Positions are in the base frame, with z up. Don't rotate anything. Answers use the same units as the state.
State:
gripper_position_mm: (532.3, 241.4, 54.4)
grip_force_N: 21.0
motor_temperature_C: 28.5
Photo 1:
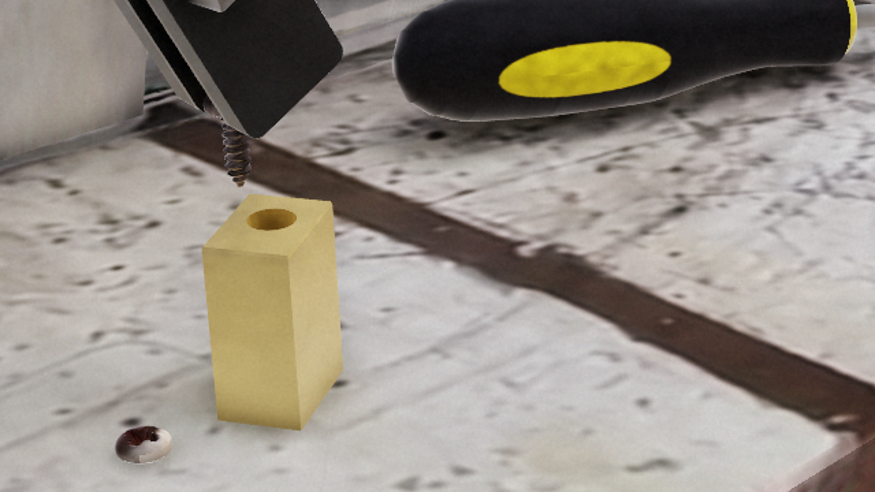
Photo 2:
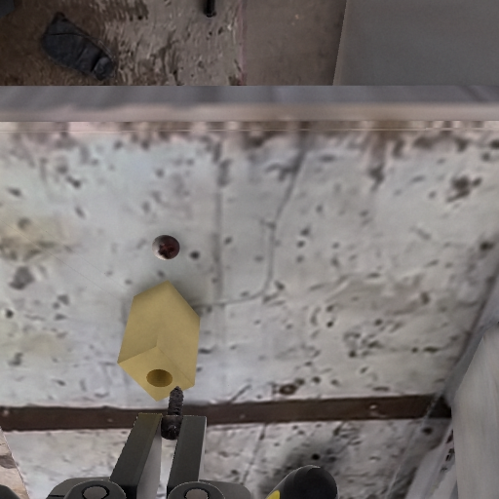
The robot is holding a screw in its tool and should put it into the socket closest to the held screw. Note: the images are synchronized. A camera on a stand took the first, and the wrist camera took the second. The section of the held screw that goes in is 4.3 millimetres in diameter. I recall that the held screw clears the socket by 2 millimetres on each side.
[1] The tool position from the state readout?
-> (532.3, 241.4, 54.4)

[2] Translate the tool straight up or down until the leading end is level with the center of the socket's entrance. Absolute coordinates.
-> (532.3, 241.4, 49.8)

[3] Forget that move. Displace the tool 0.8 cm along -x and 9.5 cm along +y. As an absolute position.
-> (524.3, 336.4, 54.4)
